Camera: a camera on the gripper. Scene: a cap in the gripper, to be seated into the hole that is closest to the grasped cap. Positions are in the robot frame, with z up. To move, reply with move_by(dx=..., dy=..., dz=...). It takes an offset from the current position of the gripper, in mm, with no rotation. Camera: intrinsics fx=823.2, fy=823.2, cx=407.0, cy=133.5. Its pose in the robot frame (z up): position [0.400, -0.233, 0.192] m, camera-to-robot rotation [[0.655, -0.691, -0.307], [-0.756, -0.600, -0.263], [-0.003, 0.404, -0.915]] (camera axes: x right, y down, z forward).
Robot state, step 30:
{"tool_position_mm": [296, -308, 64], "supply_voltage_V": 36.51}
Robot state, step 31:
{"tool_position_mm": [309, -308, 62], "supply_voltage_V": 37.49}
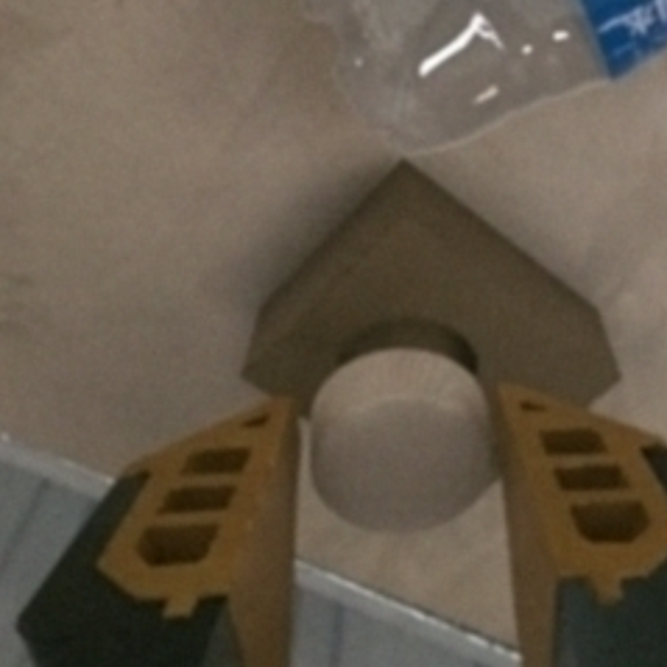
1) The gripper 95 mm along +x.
move_by(dx=95, dy=0, dz=0)
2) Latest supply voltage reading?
37.49 V
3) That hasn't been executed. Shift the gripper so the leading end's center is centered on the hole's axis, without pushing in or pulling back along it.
move_by(dx=-11, dy=-12, dz=0)
